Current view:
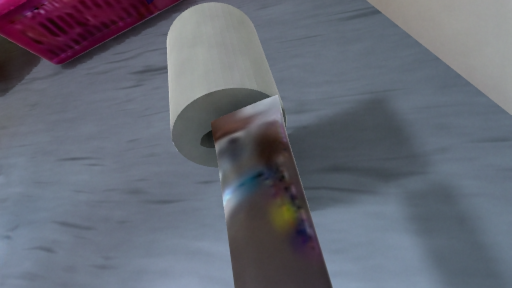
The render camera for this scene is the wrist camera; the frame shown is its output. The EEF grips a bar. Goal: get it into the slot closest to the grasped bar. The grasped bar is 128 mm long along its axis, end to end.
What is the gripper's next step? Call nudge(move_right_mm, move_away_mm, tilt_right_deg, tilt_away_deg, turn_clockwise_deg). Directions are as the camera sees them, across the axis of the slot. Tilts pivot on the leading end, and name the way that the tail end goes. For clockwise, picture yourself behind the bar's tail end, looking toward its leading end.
nudge(-5.7, 12.4, 2, -3, 0)
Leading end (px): (243, 108)
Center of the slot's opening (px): (230, 132)
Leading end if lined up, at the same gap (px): (232, 138)
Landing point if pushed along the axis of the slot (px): (242, 102)
